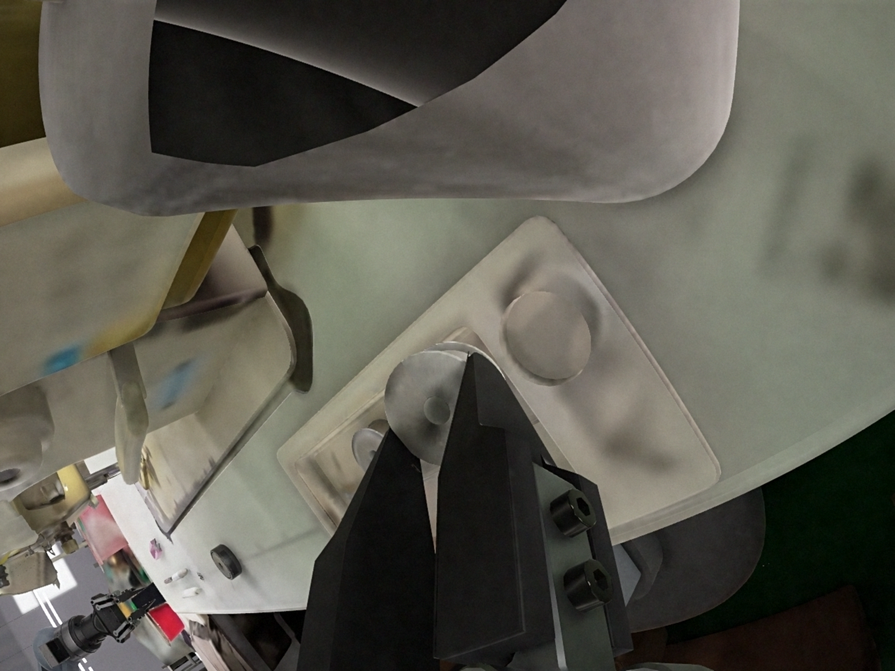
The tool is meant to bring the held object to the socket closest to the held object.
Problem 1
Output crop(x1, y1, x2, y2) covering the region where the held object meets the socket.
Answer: crop(330, 200, 660, 530)
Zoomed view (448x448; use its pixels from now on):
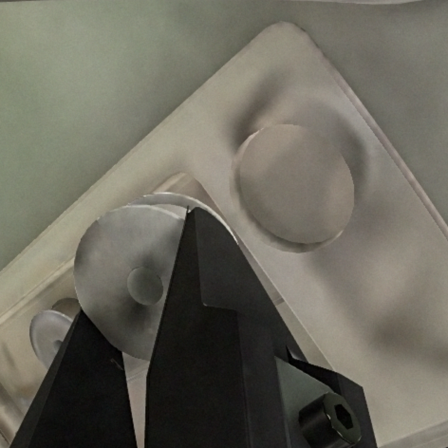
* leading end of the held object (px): (171, 266)
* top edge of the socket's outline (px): (293, 124)
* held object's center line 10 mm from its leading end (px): (146, 285)
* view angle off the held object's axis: 29°
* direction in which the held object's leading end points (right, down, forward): [0.41, -0.18, 0.89]
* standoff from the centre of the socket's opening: 33.0 mm
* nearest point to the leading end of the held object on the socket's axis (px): (217, 250)
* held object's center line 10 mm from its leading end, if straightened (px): (139, 291)
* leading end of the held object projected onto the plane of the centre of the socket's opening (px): (250, 205)
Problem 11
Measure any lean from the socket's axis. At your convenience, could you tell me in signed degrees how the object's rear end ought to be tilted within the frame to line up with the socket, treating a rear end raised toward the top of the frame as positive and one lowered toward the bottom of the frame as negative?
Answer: -7°
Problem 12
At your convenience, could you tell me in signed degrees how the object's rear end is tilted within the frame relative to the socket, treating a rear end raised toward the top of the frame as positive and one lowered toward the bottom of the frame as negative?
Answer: +7°
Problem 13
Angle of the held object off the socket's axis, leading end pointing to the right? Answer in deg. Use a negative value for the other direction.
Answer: -7
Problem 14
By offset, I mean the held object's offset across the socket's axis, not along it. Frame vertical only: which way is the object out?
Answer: Toward the bottom
